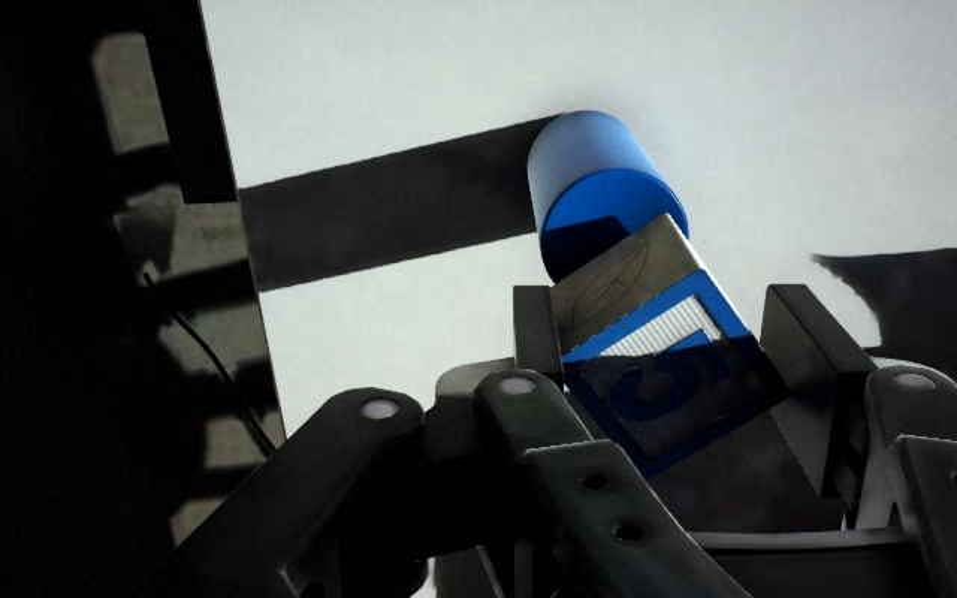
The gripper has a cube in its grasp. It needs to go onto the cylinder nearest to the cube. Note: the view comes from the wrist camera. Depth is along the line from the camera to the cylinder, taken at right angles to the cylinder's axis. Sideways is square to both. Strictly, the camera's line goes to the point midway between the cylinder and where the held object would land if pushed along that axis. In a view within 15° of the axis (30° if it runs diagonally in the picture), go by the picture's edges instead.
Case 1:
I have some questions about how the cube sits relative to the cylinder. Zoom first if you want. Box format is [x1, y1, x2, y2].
[390, 80, 850, 540]
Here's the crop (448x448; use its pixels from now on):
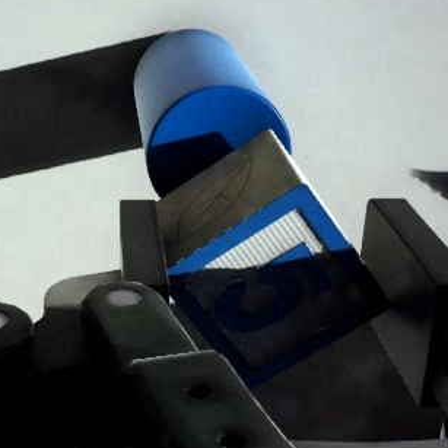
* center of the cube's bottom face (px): [245, 223]
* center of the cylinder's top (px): [218, 157]
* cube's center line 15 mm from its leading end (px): [258, 255]
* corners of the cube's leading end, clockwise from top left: [143, 210], [271, 125], [346, 236], [222, 312]
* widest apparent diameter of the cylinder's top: 148 px
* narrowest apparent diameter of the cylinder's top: 135 px
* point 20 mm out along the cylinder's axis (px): [232, 193]
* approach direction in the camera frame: [0.02, -0.39, 0.92]
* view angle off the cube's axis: 26°
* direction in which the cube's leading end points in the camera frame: [0.00, -0.39, 0.92]
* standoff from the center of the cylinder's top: 5.3 mm
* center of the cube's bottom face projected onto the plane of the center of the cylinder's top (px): [241, 213]

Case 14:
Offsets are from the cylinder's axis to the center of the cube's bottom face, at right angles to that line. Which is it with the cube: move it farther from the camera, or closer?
Move it closer to the camera, 13.3 mm.

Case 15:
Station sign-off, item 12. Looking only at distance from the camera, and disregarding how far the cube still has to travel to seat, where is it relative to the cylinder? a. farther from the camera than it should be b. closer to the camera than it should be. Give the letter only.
a

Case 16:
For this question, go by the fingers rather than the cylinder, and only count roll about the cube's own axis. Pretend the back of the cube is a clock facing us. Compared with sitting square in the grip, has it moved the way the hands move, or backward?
It has moved backward, 36°.

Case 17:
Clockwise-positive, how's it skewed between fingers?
-36°
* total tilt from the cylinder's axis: 1°
